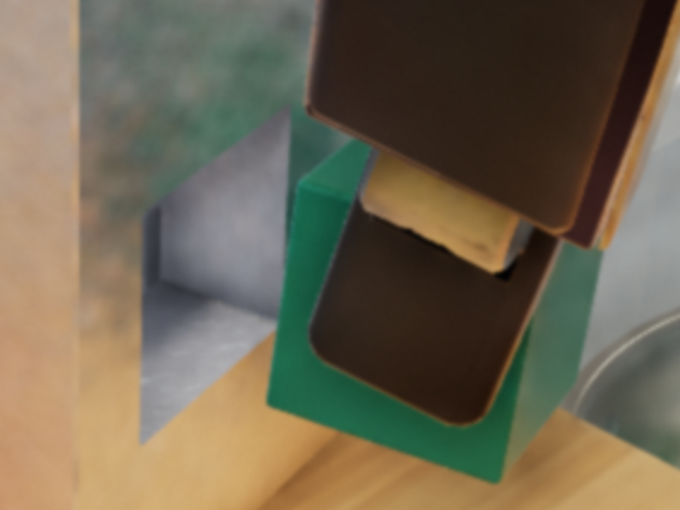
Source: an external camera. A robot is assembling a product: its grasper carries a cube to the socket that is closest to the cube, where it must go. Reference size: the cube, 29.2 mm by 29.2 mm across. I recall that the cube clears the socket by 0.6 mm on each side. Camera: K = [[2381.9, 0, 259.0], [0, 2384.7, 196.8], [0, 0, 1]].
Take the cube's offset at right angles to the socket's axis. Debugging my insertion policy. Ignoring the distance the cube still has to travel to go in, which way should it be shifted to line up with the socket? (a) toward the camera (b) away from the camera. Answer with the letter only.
a

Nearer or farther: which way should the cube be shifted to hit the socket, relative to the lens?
Nearer

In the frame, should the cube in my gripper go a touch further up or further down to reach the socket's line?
down

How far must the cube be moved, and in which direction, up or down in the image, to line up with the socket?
6.7 mm down

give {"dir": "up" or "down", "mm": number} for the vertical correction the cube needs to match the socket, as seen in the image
{"dir": "down", "mm": 6.7}

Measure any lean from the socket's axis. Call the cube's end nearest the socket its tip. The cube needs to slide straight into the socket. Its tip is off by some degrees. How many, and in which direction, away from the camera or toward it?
6 degrees, toward the camera.

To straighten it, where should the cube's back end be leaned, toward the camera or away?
It should be leaned toward the camera.

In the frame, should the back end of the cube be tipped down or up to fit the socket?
down
